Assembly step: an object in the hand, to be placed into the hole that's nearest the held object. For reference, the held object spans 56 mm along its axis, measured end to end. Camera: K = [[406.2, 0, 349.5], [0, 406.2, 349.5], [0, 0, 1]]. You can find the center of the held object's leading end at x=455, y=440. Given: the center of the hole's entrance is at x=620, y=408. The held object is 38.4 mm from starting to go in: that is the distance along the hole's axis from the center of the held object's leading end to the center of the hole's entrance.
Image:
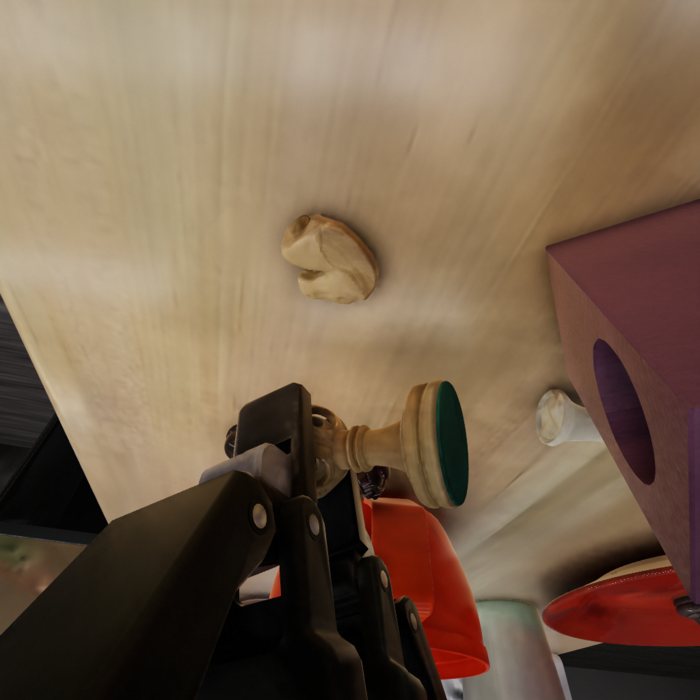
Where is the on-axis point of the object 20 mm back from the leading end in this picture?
x=381, y=445
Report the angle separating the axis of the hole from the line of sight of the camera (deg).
77
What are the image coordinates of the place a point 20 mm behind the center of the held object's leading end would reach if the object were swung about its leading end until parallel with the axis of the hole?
x=380, y=454
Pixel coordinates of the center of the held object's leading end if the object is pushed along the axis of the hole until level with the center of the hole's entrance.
x=630, y=409
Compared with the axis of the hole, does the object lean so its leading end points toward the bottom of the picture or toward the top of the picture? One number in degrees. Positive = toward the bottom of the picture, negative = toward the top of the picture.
6
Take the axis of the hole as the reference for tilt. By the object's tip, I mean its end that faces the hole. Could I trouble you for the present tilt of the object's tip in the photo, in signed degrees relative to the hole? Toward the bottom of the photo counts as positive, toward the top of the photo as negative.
+6°
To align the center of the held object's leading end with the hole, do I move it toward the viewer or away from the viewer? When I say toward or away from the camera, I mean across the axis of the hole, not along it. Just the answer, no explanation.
Away
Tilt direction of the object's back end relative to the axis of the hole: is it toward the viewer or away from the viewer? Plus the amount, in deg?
6° away
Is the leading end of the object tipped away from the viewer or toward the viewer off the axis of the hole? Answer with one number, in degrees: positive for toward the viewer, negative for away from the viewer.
6
